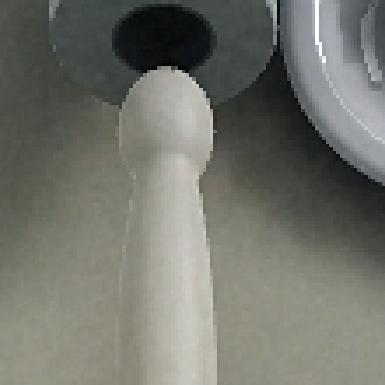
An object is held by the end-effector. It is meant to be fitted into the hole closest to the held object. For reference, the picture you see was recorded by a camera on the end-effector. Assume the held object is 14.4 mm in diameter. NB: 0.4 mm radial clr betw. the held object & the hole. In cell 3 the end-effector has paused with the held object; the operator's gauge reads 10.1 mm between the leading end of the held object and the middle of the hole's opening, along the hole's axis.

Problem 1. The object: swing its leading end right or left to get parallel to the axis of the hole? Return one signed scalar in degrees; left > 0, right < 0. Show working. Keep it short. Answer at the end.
Leading end at (166, 77)
30 mm back along its center line: (166, 252)
If it were straight, that would be at (167, 253)
The difference has a component of 1.0 px left
At about 6.91 px/mm, that's 1.0 / 6.91 = 0.1 mm
Its back end leans asin(0.1 / 30) = 0° that way
Final answer: 0
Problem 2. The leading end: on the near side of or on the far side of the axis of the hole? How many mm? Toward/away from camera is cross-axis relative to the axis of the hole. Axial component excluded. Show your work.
Leading end at (166, 77), hole at (163, 42)
Gap along the axis ≈ 10.1 mm
Pushed straight in, it lands at (166, 22)
Its miss has a component of 19.9 px to the near side
Scale that way ≈ 4.61 px/mm
Offset = 19.9 / 4.61 = 4.3 mm
Final answer: 4.3 mm to the near side
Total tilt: 1°
